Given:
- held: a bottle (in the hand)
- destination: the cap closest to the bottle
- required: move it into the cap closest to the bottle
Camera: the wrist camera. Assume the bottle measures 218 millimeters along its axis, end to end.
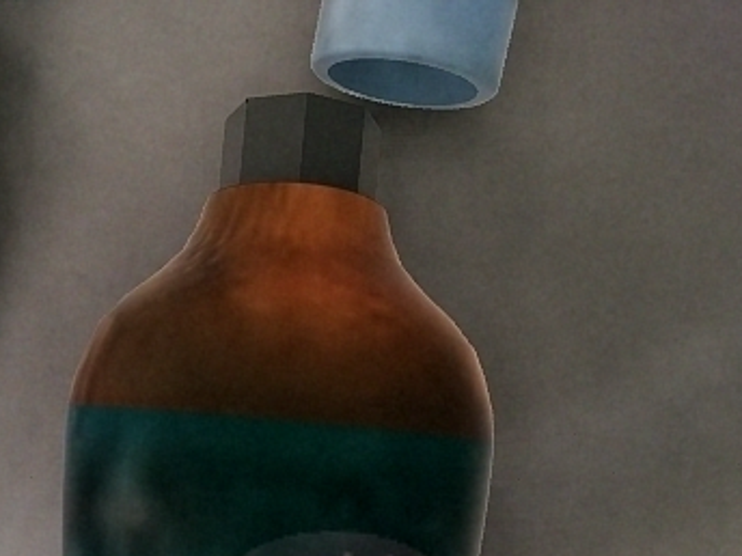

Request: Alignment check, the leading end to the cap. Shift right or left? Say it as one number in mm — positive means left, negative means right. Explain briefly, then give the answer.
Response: Leading end at (303, 125), cap at (401, 83)
Gap along the axis ≈ 9.4 mm
Pushed straight in, it lands at (315, 62)
Its miss has a component of 88.8 px left
Scale that way ≈ 6.42 px/mm
Offset = 88.8 / 6.42 = 13.8 mm
Answer: -13.8
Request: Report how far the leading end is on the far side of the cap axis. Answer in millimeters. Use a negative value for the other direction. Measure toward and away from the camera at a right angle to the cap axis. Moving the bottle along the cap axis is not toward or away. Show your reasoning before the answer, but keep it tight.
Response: Leading end at (303, 125), cap at (401, 83)
Gap along the axis ≈ 9.4 mm
Pushed straight in, it lands at (315, 62)
Its miss has a component of 6.3 px towards the camera
Scale that way ≈ 1.82 px/mm
Offset = 6.3 / 1.82 = 3.5 mm
Answer: -3.5
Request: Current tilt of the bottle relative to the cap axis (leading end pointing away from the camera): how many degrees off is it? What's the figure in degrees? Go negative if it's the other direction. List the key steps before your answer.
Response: If it were straight, the bottle would be seen about 78° from end-on
It's seen about 68° from end-on
Its rear end leans 78 - 68 = 10° towards the camera, so its leading end points away from the camera
Answer: 10
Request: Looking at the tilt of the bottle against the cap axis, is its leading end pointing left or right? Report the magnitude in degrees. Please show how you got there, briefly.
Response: Leading end at (303, 125)
50 mm back along its center line: (275, 442)
If it were straight, that would be at (243, 434)
The difference has a component of 34.6 px right
At about 6.26 px/mm, that's 34.6 / 6.26 = 5.5 mm
Its rear end leans asin(5.5 / 50) = 6° that way, so its leading end points left
Answer: 6° left
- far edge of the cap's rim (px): (394, 102)
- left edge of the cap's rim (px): (327, 71)
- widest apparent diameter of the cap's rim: 152 px
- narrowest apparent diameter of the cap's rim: 42 px
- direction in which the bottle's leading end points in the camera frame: [0.09, -1.00, 0.04]
